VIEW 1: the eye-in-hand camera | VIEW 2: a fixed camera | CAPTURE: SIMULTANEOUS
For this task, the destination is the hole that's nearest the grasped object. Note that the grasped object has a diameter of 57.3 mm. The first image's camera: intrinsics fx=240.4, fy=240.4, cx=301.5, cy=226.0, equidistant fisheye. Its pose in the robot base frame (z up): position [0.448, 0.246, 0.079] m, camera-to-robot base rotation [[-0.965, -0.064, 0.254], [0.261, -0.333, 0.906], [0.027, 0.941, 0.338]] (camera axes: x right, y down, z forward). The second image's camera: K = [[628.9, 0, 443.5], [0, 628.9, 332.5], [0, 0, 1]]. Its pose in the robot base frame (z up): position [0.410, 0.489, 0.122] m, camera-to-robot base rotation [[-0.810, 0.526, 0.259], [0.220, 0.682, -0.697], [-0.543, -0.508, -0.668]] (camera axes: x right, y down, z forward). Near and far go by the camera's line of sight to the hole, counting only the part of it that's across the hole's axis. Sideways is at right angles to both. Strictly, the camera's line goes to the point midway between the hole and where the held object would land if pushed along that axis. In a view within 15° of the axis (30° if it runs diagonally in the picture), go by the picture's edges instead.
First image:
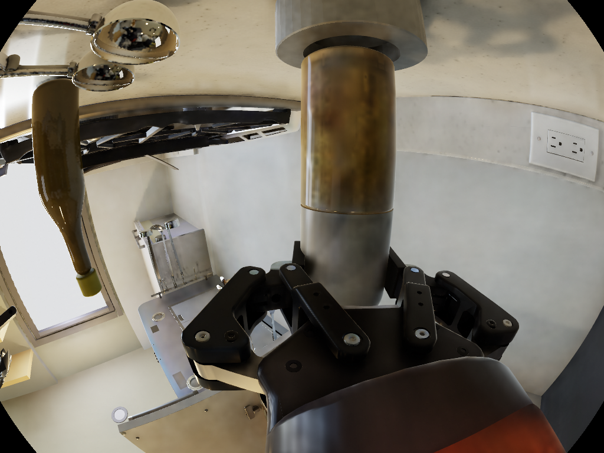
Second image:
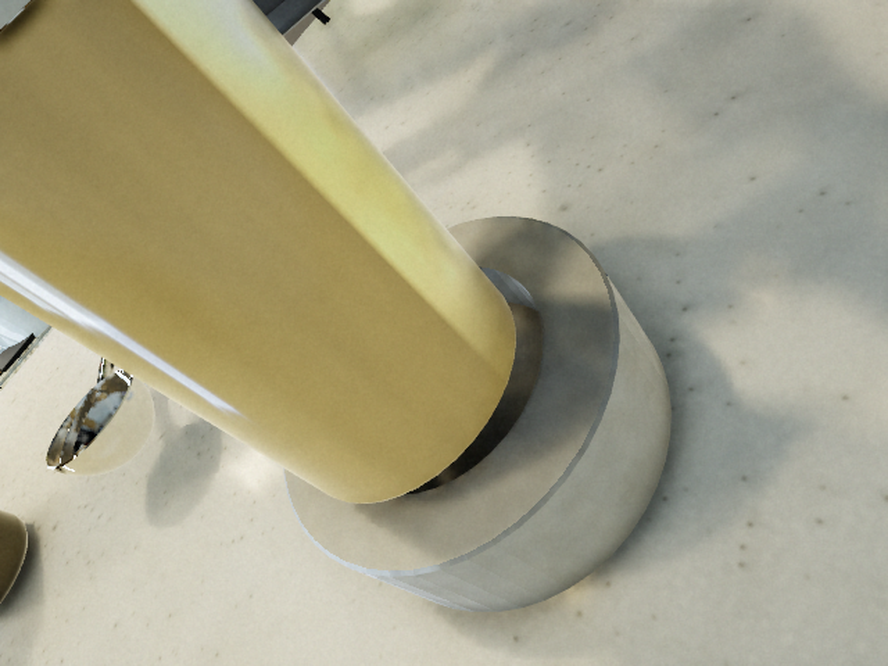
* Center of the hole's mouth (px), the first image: (351,54)
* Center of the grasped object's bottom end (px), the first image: (347,65)
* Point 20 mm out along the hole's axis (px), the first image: (353,84)
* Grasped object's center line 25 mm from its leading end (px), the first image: (348,101)
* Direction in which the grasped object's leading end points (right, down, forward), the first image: [0.00, -0.97, -0.25]
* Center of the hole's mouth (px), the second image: (427,371)
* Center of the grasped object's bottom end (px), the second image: (405,382)
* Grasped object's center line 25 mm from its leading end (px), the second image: (329,316)
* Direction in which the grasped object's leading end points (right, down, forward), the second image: [0.57, 0.57, 0.60]
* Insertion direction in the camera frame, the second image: [0.54, 0.51, 0.67]
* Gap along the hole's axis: 5.6 mm
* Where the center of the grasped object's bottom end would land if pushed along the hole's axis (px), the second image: (420,393)
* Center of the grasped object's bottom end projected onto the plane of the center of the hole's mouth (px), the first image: (347,57)
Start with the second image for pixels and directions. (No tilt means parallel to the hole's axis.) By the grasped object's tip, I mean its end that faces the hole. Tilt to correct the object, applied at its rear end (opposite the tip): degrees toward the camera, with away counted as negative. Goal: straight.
5°
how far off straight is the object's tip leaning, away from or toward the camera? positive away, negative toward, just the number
-5°
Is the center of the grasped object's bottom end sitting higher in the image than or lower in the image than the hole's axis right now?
Lower
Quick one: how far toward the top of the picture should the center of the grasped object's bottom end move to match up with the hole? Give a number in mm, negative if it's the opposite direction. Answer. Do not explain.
5.1
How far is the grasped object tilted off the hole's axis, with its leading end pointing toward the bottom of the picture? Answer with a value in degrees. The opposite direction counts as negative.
2
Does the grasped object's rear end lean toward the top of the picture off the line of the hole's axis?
Yes
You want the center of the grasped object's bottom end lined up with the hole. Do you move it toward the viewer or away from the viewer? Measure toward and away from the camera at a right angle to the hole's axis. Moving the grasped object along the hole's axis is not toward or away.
Away
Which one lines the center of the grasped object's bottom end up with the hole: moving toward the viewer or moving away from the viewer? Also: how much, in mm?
2.9 mm away
